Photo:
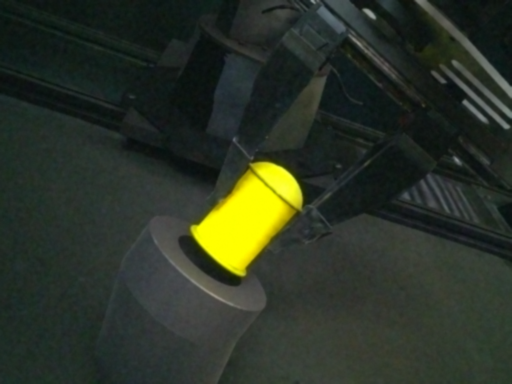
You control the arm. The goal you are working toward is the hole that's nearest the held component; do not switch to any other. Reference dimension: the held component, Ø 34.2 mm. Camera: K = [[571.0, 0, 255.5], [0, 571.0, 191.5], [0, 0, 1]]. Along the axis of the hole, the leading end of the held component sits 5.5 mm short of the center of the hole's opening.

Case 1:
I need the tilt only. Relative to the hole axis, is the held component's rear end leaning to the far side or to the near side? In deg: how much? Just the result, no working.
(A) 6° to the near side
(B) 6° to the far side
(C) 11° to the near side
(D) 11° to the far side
B
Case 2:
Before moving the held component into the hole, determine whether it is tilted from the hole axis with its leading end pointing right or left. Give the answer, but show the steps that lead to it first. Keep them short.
Leading end at [217, 251]
30 mm back along its center line: [259, 204]
If it were straight, that would be at [255, 202]
The difference has a component of 5.1 px right
At about 2.16 px/mm, that's 5.1 / 2.16 = 2.4 mm
Its rear end leans asin(2.4 / 30) = 5° that way, so its leading end points left
Final answer: left
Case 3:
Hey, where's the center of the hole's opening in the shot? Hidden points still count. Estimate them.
[210, 260]
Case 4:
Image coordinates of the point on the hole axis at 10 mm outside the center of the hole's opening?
[222, 243]
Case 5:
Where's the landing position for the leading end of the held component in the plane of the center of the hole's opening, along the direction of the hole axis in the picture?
[210, 260]
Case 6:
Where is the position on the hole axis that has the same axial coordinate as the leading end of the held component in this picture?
[217, 251]
